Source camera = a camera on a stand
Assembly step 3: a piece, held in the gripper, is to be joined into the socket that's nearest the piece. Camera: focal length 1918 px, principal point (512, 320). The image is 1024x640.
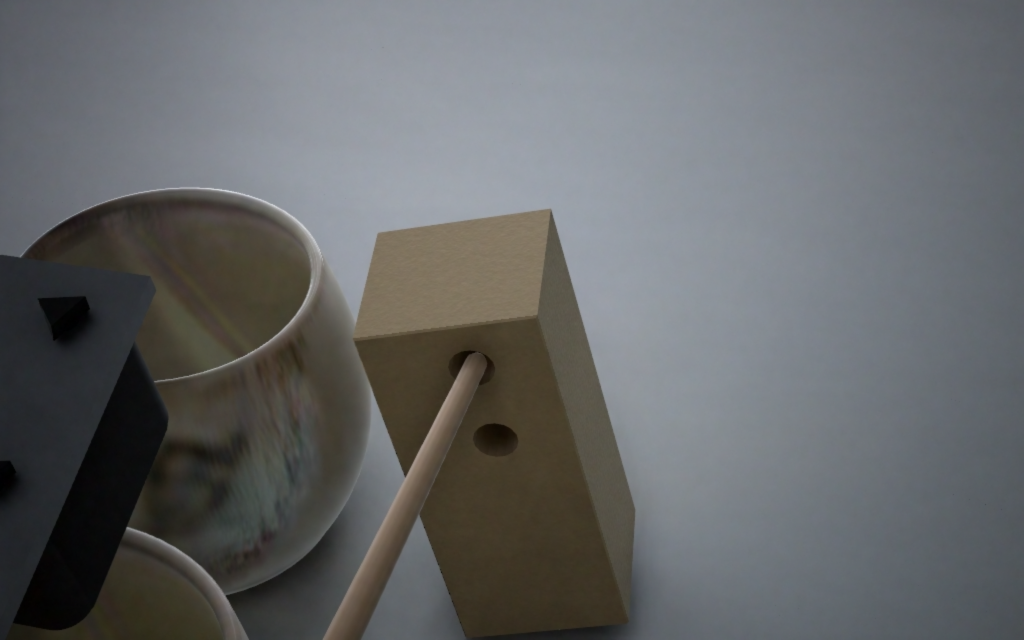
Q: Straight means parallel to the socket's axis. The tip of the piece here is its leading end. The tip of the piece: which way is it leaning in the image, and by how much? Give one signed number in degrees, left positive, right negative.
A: -10°

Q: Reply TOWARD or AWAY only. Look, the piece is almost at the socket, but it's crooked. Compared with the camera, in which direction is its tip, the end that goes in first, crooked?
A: AWAY

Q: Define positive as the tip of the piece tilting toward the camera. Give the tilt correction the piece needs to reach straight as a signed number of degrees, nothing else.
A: 5

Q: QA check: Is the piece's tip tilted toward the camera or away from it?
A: The tip is tilted 5° away from the camera.

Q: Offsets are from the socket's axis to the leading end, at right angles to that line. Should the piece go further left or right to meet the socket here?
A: left

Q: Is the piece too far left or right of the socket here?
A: right

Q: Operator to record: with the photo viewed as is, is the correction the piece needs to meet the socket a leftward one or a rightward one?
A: Leftward

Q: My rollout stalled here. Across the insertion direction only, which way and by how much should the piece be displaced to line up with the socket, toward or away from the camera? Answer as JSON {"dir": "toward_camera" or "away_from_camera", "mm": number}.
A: {"dir": "away_from_camera", "mm": 3.1}

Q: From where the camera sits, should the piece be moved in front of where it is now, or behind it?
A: behind

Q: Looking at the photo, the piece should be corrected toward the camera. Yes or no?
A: No
